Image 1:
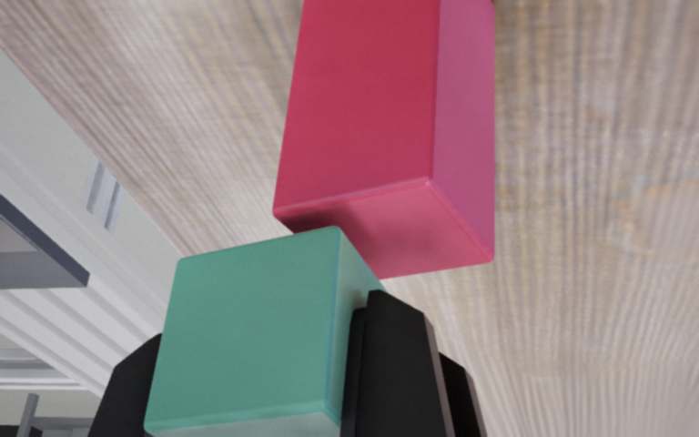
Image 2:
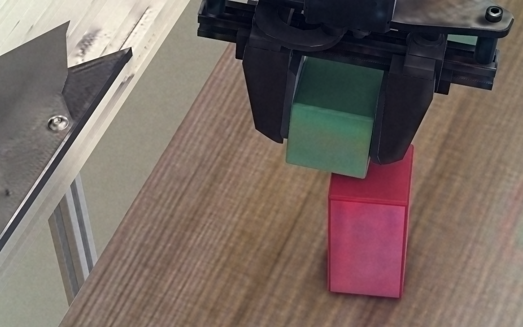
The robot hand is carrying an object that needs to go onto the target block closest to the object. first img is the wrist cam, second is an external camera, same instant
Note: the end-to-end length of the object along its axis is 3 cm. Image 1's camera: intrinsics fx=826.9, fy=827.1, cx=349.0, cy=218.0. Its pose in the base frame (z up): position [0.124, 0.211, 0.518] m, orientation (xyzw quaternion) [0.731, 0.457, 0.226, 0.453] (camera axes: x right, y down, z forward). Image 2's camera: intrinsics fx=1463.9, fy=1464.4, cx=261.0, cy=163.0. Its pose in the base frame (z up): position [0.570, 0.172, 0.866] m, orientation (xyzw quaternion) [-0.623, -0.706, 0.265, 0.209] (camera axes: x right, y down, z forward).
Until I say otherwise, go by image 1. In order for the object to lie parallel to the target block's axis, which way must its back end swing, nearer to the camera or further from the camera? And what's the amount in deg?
7° further
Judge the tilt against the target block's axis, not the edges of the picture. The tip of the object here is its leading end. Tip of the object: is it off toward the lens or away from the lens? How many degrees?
Away from the lens, 7°
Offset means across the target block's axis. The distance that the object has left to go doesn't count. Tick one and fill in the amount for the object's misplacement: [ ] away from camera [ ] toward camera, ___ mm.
Away from camera, 4.6 mm
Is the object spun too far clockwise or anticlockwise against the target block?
clockwise
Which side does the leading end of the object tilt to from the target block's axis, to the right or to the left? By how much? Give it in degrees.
1° left
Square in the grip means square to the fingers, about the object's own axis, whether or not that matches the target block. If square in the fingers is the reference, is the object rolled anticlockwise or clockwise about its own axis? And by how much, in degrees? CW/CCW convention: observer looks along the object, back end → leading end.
1° clockwise
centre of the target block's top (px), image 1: (386, 241)
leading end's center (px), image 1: (295, 285)
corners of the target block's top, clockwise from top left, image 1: (267, 215), (429, 182), (497, 264), (352, 287)
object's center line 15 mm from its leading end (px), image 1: (286, 365)
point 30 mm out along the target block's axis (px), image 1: (373, 414)
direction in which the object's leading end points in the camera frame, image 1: [0.05, -0.81, 0.59]
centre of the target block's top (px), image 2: (371, 169)
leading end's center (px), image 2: (332, 144)
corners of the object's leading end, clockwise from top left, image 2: (300, 109), (378, 124), (364, 180), (284, 164)
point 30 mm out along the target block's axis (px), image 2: (373, 114)
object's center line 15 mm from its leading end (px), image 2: (336, 114)
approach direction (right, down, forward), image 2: [0.03, 0.63, 0.77]
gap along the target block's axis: 7.8 mm
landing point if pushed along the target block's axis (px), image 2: (332, 157)
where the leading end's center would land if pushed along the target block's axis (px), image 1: (300, 244)
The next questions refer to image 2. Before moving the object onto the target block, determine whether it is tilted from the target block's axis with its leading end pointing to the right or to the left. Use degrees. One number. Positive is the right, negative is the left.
-5
